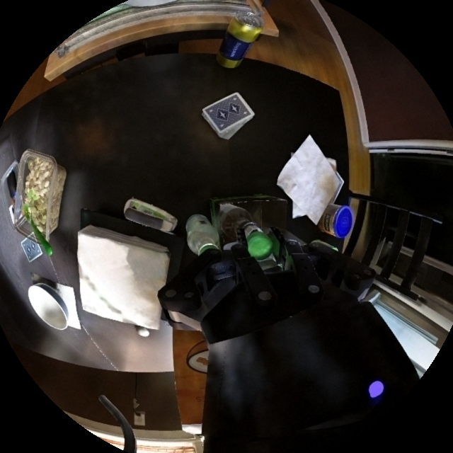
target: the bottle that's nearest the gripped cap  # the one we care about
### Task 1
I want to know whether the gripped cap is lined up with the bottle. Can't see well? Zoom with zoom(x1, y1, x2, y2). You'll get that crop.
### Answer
zoom(200, 170, 300, 270)
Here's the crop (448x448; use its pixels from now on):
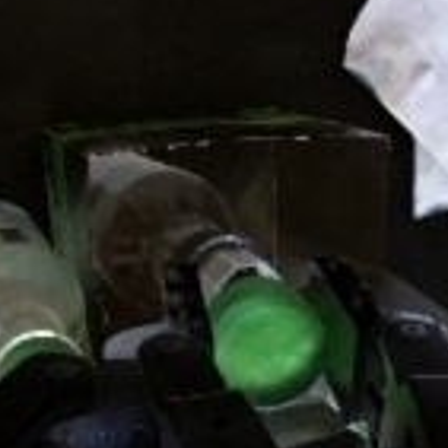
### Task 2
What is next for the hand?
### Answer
Tilt the gripped cap's rear end 15° right, pivoting on its leading end. Move the gripped cap 10.2 mm right and 1.3 mm down in the image. Then push it straight on.
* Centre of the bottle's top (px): [248, 298]
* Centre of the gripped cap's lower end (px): [256, 331]
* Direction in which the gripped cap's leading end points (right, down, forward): [0.01, -0.22, 0.97]
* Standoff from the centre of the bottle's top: 26.6 mm
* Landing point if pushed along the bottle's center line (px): [212, 296]
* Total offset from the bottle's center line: 10.3 mm
